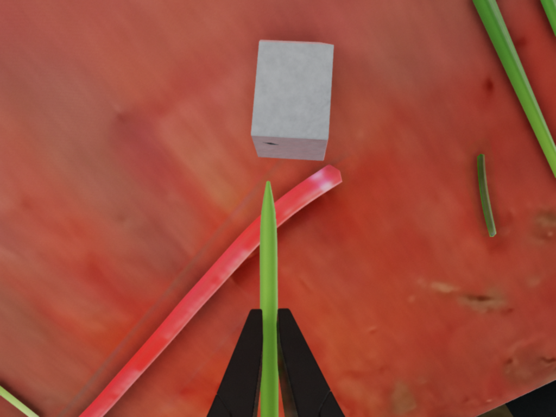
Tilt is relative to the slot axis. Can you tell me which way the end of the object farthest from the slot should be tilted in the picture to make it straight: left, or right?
Left

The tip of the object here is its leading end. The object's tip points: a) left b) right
a

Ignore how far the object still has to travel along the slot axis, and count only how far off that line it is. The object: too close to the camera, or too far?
Too close

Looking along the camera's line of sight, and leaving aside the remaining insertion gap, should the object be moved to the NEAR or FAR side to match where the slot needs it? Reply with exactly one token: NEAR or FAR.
FAR

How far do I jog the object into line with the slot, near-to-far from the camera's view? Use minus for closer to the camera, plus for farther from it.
+2 mm

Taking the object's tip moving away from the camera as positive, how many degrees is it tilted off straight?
2°

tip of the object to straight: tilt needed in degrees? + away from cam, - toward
-2°

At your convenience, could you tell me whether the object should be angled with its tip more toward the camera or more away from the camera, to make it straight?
Toward
